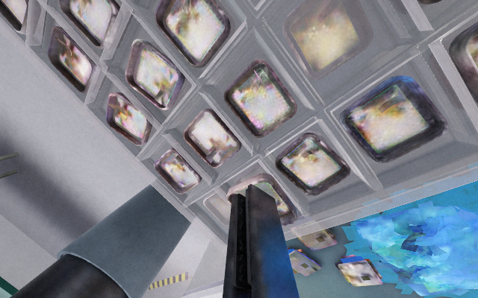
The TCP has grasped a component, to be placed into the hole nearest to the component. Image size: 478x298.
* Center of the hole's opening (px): [258, 201]
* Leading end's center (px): [262, 199]
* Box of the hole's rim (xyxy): [217, 161, 304, 233]
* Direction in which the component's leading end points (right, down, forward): [0.19, -0.48, 0.86]
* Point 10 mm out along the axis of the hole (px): [257, 209]
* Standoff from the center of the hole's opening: 14.0 mm
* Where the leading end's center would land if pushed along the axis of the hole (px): [264, 188]
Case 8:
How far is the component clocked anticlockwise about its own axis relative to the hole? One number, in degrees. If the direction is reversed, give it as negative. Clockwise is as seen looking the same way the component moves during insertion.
-7
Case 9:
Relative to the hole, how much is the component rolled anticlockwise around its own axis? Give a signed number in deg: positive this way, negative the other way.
-7
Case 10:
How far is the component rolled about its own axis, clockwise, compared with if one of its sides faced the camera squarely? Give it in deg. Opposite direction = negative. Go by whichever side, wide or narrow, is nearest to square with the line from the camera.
-36
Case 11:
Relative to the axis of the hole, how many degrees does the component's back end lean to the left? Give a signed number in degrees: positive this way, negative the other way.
-5
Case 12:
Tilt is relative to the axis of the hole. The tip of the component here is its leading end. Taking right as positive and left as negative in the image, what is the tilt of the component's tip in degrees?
-5°
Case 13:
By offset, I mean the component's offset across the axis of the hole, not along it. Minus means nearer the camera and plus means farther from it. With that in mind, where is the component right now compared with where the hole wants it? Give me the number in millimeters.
-15.8 mm
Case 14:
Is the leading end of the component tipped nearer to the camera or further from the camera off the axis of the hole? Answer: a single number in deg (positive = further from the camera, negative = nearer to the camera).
-5
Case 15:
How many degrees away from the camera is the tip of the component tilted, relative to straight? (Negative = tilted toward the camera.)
-5°
